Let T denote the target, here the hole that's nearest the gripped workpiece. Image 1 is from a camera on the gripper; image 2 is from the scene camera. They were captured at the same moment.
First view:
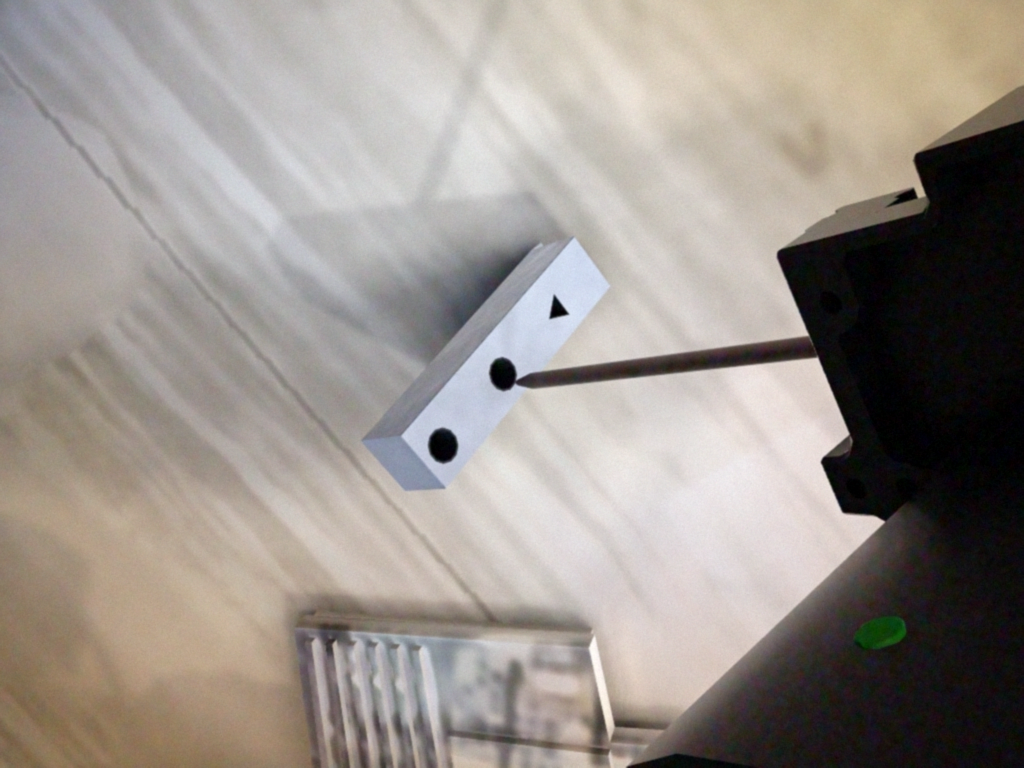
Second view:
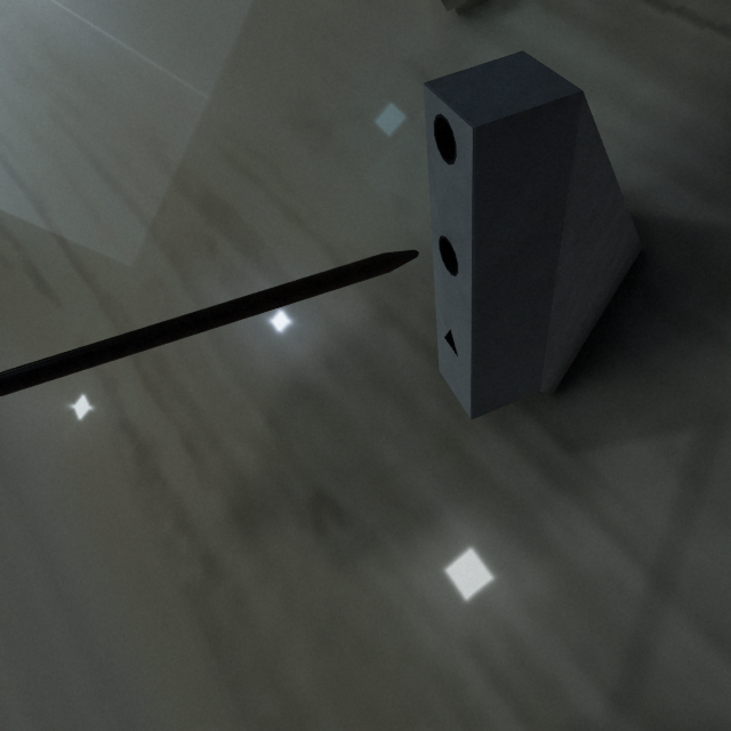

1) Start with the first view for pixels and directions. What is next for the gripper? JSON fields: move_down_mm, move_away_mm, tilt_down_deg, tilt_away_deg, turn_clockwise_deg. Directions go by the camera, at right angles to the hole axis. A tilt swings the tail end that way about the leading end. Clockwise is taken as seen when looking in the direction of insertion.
{"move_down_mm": -3.4, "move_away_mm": 0.3, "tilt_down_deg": -2, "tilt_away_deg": 4, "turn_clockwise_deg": 0}
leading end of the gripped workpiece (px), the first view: (516, 382)
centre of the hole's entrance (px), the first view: (503, 374)
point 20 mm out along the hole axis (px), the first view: (542, 366)
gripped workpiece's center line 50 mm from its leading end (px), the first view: (620, 370)
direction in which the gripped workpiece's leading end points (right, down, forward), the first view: [-0.54, 0.07, 0.84]
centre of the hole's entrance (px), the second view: (448, 256)
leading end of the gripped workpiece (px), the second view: (419, 252)
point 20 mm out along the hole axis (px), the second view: (374, 283)
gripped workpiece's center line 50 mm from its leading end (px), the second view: (221, 314)
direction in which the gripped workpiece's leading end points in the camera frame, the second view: [0.92, -0.32, 0.22]
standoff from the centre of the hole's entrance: 6.5 mm
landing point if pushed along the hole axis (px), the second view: (443, 243)
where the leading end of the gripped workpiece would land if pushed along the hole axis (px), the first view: (504, 385)
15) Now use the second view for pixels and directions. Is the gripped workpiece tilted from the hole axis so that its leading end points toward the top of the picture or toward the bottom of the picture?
down
